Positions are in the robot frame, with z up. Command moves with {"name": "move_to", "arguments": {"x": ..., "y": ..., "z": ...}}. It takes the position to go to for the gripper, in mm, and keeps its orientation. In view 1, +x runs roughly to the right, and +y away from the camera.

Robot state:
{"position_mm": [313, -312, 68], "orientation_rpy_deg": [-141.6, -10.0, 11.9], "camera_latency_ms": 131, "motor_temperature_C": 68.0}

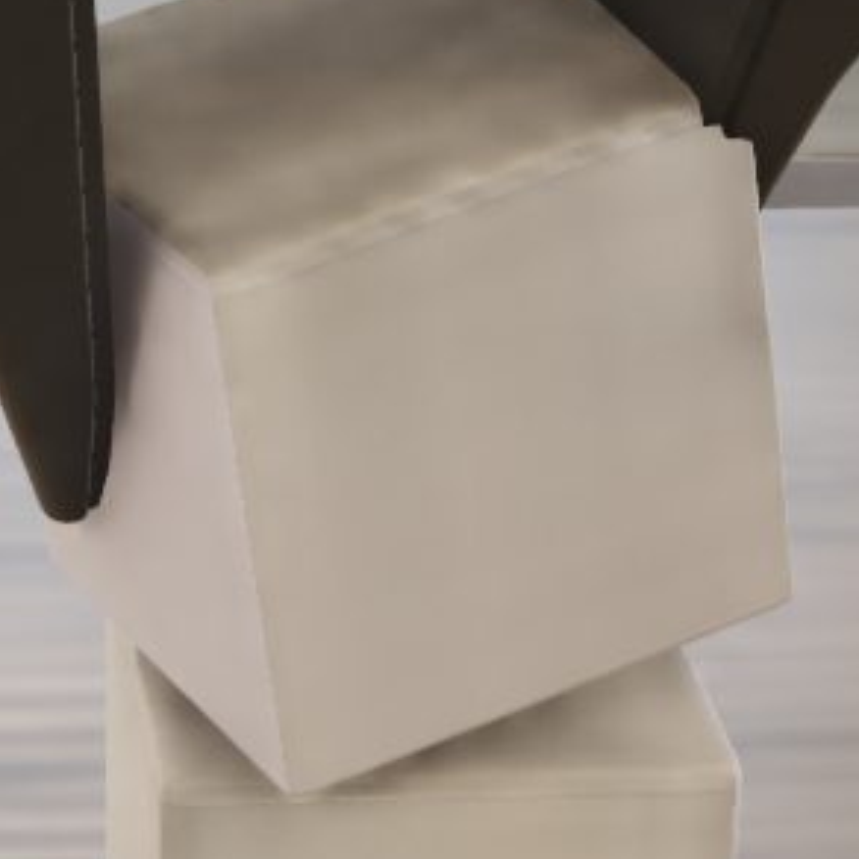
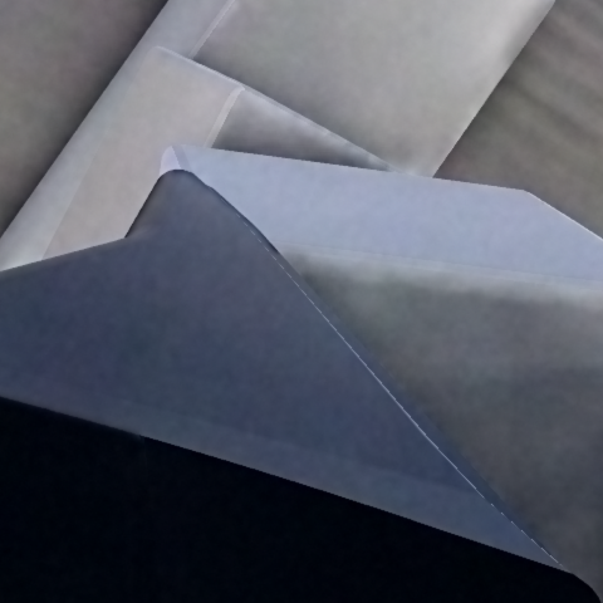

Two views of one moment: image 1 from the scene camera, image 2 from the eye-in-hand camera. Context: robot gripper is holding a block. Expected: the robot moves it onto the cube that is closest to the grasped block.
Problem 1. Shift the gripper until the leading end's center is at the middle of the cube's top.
{"name": "move_to", "arguments": {"x": 313, "y": -311, "z": 64}}
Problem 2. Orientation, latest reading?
[-141.6, -10.0, 11.9]
